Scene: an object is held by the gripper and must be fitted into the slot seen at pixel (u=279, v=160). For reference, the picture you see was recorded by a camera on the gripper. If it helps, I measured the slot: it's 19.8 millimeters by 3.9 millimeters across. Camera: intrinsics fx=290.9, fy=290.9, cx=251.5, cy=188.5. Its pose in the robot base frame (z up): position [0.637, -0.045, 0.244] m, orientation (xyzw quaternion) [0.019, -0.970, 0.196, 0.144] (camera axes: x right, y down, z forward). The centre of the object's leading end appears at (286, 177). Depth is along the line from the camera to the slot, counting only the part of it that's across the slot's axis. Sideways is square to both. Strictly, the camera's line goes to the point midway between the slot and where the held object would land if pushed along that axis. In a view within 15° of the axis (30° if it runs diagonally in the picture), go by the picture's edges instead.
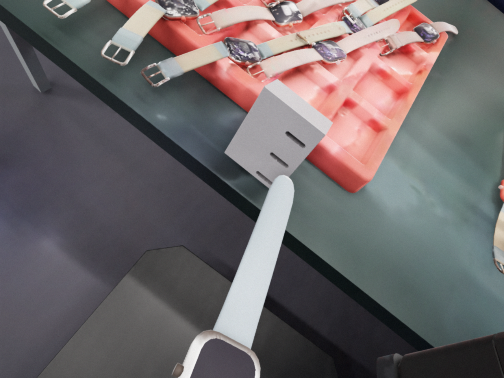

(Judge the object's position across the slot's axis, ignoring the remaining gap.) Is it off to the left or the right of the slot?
right
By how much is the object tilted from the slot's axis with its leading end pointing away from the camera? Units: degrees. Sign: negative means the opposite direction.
-4
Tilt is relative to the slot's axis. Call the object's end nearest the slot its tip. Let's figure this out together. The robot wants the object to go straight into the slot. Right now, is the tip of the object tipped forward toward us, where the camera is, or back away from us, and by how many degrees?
Forward toward us, 4 degrees.
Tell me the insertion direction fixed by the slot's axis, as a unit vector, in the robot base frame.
[-0.55, -0.73, -0.40]
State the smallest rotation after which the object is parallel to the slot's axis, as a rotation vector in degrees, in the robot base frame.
[6, 1, -10]
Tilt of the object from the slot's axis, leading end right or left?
left
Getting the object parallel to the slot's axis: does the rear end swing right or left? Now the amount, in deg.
left, 10°
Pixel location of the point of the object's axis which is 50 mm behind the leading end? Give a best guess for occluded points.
(272, 220)
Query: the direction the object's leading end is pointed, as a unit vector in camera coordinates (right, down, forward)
[0.28, -0.62, 0.73]
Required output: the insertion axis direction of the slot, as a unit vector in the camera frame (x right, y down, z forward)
[0.40, -0.48, 0.78]
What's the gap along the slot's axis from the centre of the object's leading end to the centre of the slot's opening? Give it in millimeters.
17 mm
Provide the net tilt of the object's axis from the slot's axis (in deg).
11°
